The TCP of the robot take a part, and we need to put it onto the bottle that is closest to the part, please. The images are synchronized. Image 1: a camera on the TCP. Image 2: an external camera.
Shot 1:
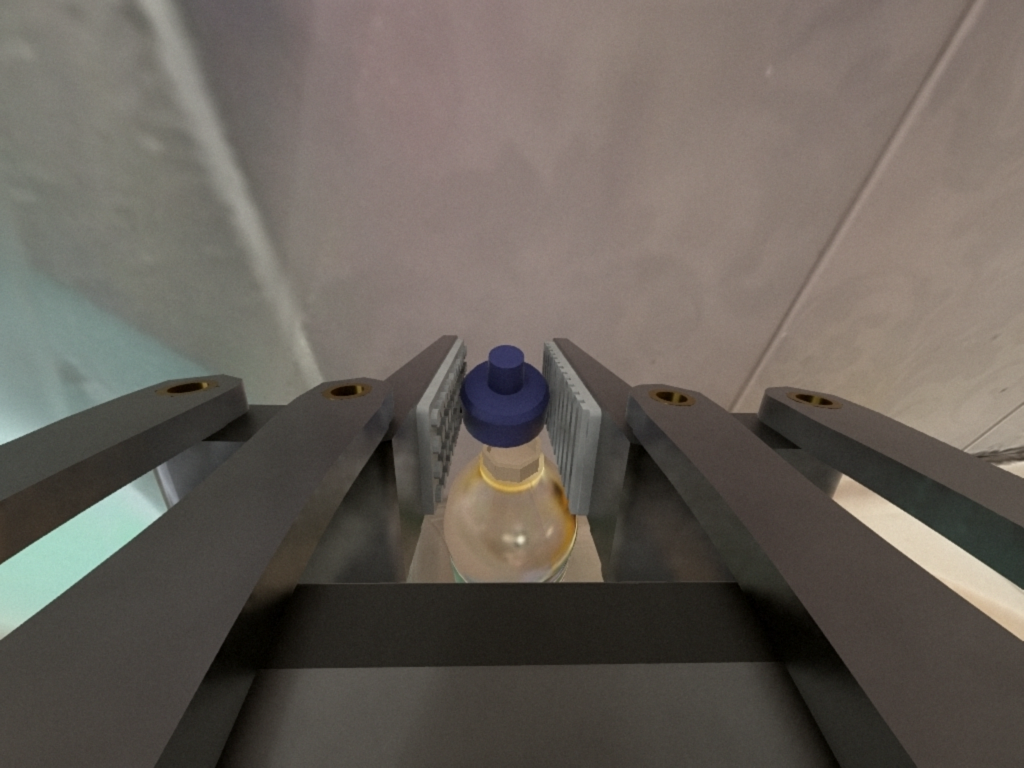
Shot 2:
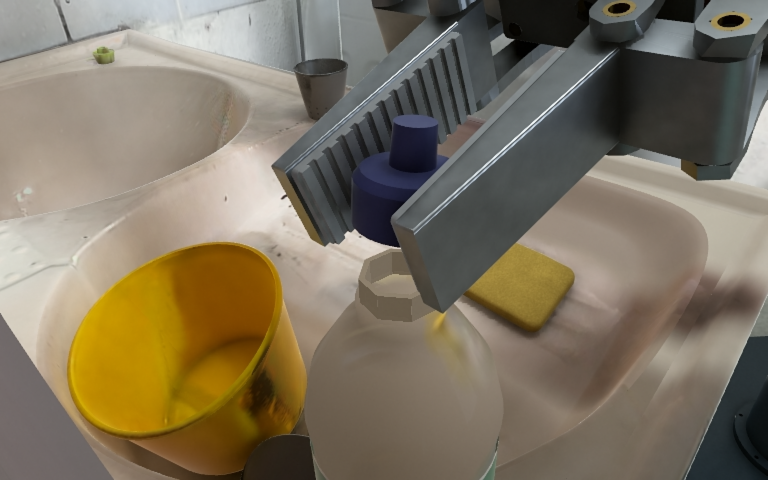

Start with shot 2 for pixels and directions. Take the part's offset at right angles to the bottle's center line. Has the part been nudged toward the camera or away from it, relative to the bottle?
Toward it

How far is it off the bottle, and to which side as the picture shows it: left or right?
2 mm to the right

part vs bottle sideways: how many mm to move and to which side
2 mm, left

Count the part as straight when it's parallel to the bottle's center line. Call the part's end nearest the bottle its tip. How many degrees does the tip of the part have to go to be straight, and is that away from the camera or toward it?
6°, away from the camera

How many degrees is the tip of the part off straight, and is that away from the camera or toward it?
6°, toward the camera

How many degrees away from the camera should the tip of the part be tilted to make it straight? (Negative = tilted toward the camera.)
6°

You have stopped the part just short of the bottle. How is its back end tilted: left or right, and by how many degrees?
Right, 4°

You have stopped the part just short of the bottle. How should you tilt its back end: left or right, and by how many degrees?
Left, 4°
